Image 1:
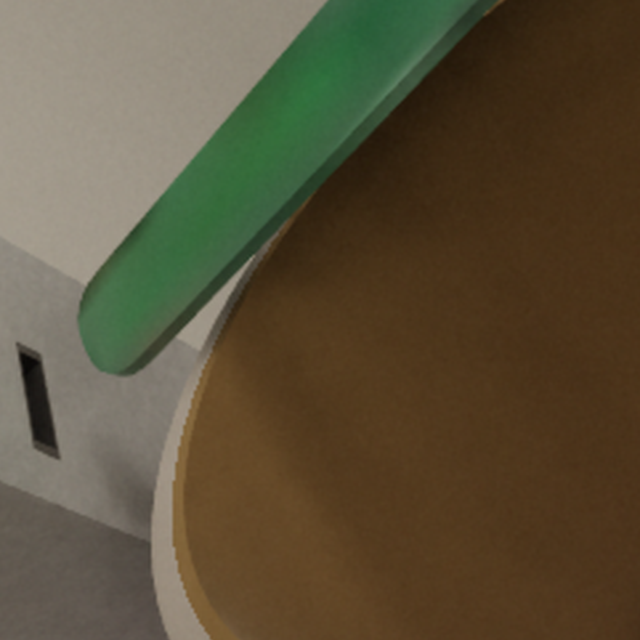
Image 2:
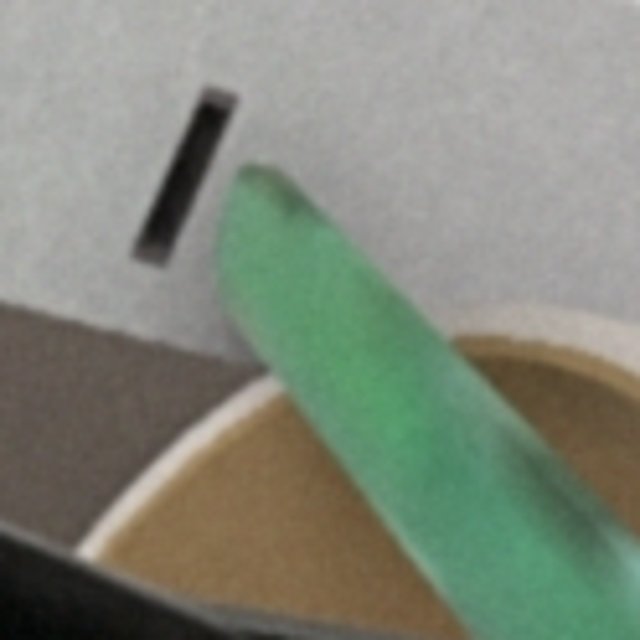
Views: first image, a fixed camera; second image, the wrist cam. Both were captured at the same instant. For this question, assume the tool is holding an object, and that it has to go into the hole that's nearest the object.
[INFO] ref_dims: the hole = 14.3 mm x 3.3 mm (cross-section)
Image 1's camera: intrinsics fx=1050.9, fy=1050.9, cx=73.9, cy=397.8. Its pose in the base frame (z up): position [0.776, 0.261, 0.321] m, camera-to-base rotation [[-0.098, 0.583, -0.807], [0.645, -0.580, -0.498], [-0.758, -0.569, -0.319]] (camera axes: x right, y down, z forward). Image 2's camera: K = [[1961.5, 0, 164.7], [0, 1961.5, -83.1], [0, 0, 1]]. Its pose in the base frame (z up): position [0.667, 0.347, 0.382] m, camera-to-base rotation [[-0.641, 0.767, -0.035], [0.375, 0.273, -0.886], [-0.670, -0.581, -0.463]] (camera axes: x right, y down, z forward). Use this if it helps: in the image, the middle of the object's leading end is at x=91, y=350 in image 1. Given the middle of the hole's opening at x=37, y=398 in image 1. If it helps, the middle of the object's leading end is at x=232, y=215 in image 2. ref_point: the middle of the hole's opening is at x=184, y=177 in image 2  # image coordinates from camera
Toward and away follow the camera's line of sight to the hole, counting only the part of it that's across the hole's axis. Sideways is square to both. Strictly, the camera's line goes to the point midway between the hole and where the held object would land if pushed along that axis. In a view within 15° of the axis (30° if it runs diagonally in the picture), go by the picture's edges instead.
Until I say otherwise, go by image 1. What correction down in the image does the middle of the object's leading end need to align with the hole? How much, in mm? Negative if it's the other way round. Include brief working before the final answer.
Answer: Leading end at x=91, y=350, hole at x=37, y=398
Gap along the axis ≈ 9.2 mm
Pushed straight in, it lands at x=40, y=398
Its miss has a component of 2.0 px down in the image
Scale that way ≈ 8.59 px/mm
Offset = 2.0 / 8.59 = 0.2 mm
Answer: -0.2
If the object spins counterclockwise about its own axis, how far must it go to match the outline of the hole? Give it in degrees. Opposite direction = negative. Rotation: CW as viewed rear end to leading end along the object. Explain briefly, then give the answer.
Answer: Across its leading end, its midline runs from x=77, y=318 to x=105, y=383
Matched to the hole, that would run from x=85, y=321 to x=98, y=381
So it's rolled about 13° counterclockwise
Answer: -13
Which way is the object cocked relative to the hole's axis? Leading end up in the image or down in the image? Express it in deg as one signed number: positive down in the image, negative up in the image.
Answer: 4
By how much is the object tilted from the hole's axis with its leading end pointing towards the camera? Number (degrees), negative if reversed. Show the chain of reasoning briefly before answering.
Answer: Leading end at x=91, y=350
30 mm back along its center line: x=270, y=152
If it were straight, that would be at x=290, y=164
The difference has a component of 5.3 px towards the camera
At about 2.25 px/mm, that's 5.3 / 2.25 = 2.4 mm
Its rear end leans asin(2.4 / 30) = 5° that way, so its leading end points away from the camera
Answer: -5
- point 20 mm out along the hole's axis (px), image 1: x=154, y=288
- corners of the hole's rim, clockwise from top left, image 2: x=201, y=100, x=231, y=110, x=168, y=252, x=138, y=243
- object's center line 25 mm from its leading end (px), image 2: x=340, y=343
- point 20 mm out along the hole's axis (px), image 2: x=282, y=269
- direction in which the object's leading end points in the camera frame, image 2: [-0.29, -0.24, 0.93]
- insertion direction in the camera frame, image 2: [-0.39, -0.26, 0.88]
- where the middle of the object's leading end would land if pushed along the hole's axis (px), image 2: x=190, y=176
